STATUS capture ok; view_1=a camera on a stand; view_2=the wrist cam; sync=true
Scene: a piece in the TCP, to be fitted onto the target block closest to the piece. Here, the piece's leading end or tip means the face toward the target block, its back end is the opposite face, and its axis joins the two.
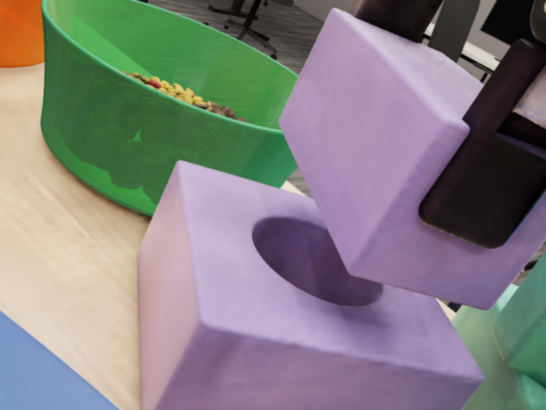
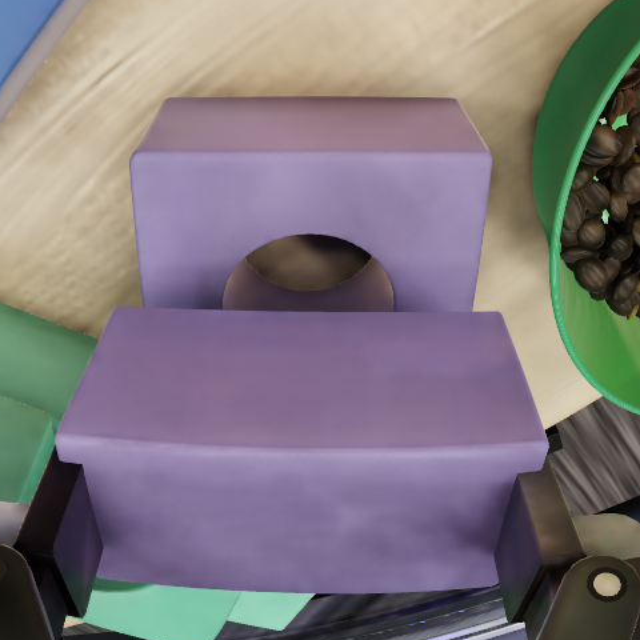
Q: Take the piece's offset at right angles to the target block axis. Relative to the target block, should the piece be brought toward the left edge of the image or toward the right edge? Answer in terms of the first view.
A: It should be brought toward the left edge.
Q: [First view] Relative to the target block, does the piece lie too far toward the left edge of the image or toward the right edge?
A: It lies too far toward the right edge.
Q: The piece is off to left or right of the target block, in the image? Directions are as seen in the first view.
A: Right
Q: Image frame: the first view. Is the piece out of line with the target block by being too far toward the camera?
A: No
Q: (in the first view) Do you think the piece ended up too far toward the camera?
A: No
